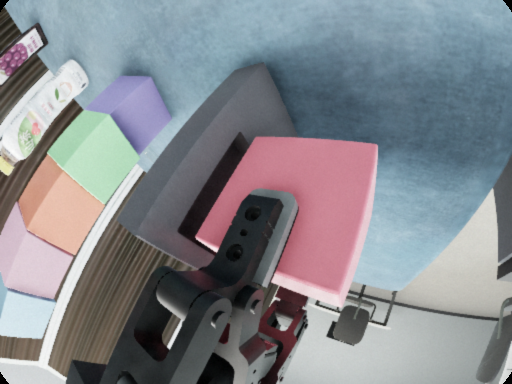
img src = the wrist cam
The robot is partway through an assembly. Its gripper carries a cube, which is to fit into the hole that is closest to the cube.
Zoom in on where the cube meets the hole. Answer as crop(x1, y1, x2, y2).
crop(130, 80, 410, 360)
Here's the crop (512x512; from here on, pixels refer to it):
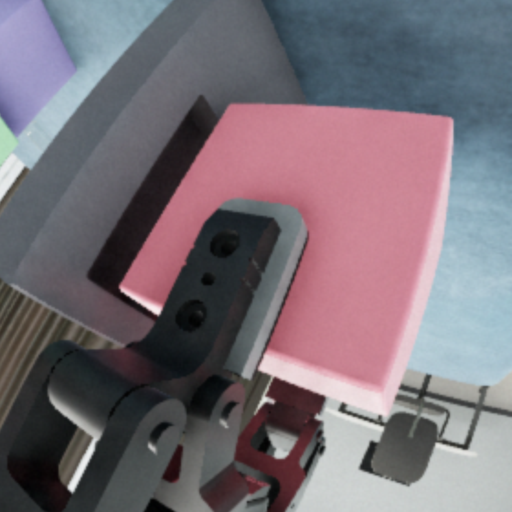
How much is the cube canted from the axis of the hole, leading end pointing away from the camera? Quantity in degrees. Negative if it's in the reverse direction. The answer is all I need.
-3
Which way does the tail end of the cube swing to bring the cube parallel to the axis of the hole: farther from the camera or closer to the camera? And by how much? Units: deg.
closer, 3°
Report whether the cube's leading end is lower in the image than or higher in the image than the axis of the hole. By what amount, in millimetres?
lower, 1 mm
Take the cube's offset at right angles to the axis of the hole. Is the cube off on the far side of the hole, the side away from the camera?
Yes
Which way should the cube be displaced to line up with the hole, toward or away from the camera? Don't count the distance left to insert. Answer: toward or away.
toward
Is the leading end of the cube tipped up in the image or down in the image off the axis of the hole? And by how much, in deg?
up, 2°
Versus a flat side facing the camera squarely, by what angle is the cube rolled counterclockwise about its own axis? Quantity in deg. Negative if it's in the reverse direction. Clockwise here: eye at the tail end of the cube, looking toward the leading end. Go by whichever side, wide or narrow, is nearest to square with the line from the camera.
-21
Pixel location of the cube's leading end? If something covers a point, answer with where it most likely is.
[223, 242]
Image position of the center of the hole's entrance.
[204, 235]
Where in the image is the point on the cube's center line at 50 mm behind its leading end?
[358, 279]
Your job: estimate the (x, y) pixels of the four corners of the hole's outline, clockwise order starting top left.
[201, 92], [276, 210], [208, 352], [85, 277]
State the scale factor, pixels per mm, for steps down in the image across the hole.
2.8
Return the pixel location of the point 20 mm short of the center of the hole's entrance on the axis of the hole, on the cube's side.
[250, 246]
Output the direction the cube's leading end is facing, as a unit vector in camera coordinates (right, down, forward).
[-0.82, -0.18, 0.54]
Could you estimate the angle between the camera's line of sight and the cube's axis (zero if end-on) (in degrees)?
57°
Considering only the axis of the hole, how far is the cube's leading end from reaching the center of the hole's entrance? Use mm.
5 mm
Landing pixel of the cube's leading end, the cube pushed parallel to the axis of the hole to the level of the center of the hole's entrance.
[211, 239]
